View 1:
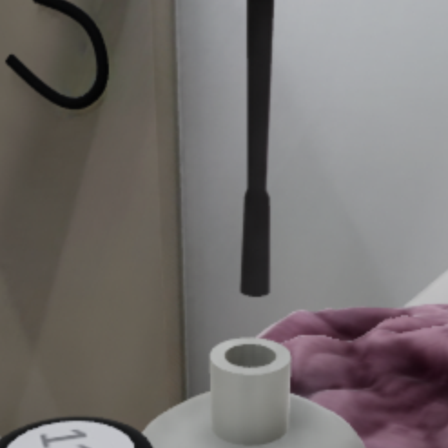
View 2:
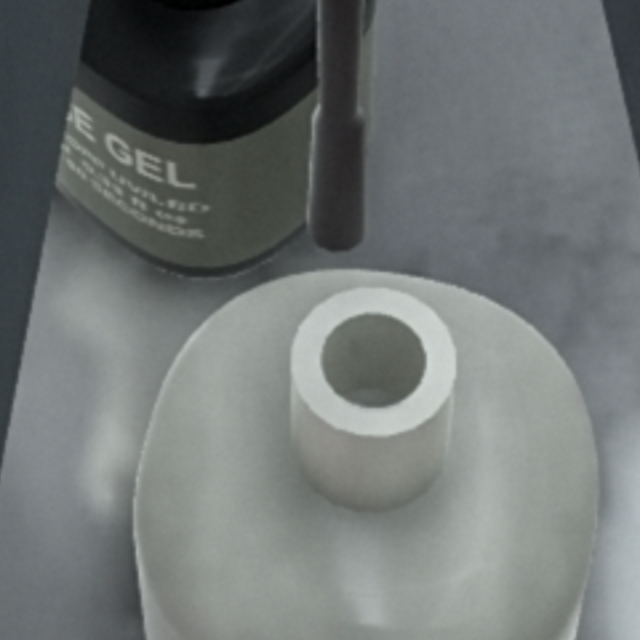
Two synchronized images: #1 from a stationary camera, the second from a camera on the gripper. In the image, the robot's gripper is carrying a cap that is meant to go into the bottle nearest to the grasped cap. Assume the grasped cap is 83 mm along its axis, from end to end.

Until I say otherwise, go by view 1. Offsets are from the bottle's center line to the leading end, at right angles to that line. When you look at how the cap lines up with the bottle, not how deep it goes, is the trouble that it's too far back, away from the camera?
No
